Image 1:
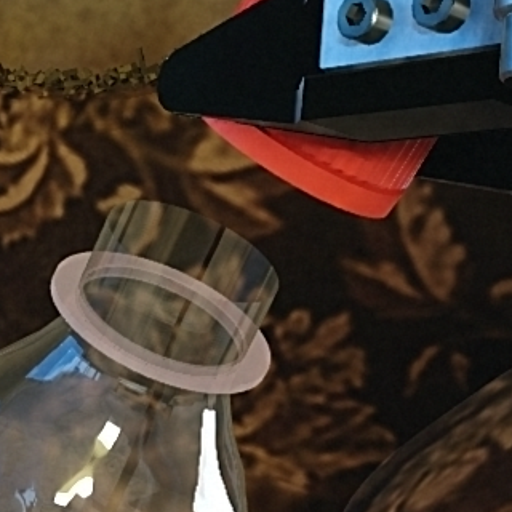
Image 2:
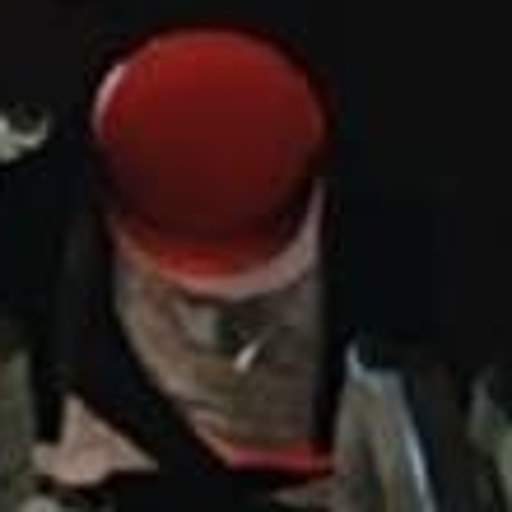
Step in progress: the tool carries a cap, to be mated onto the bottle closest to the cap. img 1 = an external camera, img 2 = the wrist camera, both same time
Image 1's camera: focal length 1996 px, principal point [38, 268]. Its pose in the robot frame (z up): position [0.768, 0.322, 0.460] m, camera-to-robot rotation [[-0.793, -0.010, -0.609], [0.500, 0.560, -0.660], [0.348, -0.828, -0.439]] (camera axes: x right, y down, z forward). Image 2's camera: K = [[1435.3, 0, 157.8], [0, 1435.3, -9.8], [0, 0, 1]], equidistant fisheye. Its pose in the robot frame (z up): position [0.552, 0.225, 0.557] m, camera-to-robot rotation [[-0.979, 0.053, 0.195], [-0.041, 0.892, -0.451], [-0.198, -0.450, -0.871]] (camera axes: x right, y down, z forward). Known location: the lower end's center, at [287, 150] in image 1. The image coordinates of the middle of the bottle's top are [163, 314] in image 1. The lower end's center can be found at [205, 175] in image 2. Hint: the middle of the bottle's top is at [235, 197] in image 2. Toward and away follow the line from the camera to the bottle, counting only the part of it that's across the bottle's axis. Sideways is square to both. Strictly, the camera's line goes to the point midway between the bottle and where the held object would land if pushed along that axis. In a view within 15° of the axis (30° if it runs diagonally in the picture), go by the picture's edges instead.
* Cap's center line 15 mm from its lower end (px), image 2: [207, 136]
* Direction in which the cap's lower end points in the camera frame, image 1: [-0.49, 0.81, 0.32]
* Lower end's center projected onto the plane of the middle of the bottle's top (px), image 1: [196, 344]

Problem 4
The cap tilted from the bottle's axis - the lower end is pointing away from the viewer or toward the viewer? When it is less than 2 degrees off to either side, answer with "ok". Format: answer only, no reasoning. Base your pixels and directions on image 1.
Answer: Toward
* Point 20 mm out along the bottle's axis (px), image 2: [215, 153]
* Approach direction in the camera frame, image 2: [0.20, 0.45, 0.87]
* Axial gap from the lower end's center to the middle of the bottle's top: 31.0 mm

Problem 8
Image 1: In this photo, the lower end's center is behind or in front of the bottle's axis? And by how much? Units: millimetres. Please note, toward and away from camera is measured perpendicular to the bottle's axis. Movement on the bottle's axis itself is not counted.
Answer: In front, 4.5 mm
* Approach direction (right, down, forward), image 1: [-0.35, 0.83, 0.44]
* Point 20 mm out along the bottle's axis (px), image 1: [219, 192]
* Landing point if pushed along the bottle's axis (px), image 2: [238, 240]
